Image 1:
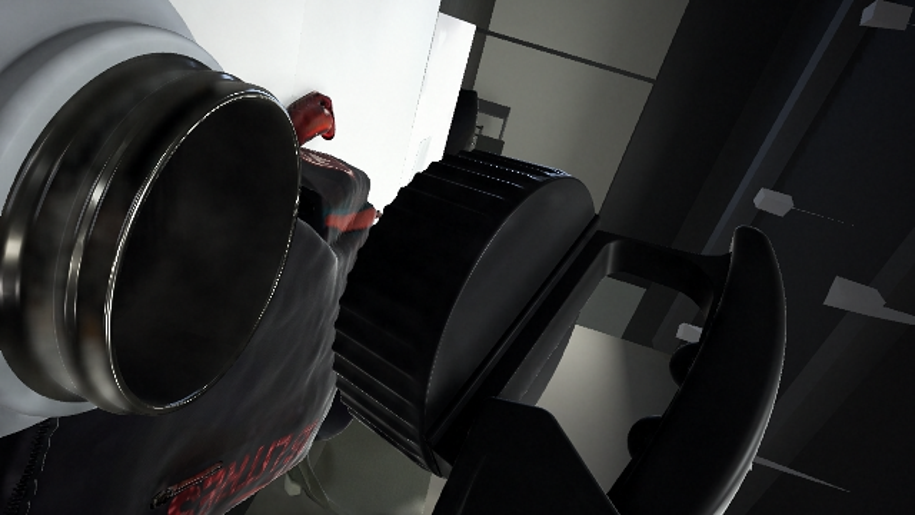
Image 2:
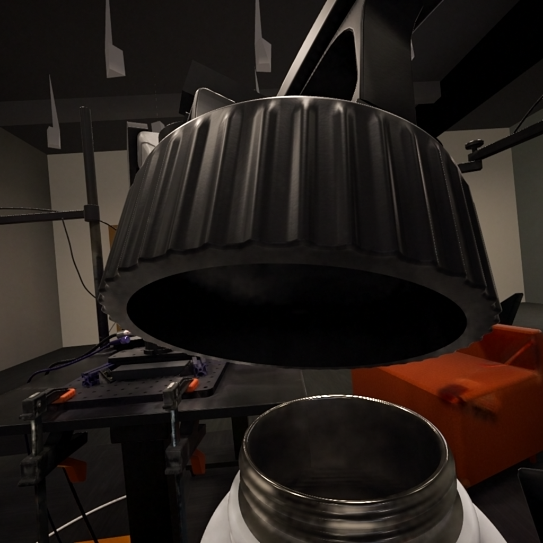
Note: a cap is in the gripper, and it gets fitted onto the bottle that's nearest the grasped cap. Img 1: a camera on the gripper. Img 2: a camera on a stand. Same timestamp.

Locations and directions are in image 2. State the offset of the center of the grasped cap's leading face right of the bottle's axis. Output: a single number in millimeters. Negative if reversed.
-9.5
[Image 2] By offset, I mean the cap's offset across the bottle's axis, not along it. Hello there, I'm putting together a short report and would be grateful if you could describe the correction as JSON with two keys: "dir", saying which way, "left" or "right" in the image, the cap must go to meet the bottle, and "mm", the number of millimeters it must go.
{"dir": "right", "mm": 9.5}
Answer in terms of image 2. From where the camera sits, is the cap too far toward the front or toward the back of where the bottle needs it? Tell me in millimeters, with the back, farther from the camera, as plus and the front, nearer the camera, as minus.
-33.2 mm
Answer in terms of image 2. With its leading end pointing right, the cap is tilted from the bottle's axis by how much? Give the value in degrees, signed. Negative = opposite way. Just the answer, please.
-4
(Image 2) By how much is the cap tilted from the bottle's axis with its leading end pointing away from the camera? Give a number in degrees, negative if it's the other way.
-28
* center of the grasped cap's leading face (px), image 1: [441, 291]
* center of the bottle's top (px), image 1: [230, 254]
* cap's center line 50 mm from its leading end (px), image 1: [647, 388]
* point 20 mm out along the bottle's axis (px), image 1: [338, 287]
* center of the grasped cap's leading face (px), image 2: [290, 337]
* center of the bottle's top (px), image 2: [338, 431]
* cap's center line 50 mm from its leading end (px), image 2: [296, 154]
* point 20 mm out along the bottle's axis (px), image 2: [333, 364]
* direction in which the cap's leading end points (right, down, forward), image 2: [-0.06, 0.89, -0.46]
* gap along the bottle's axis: 35.4 mm
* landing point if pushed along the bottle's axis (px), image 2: [304, 520]
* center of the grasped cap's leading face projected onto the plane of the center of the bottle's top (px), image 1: [300, 248]
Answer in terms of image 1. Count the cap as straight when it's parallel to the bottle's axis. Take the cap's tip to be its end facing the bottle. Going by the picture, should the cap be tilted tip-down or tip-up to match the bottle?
tip-down
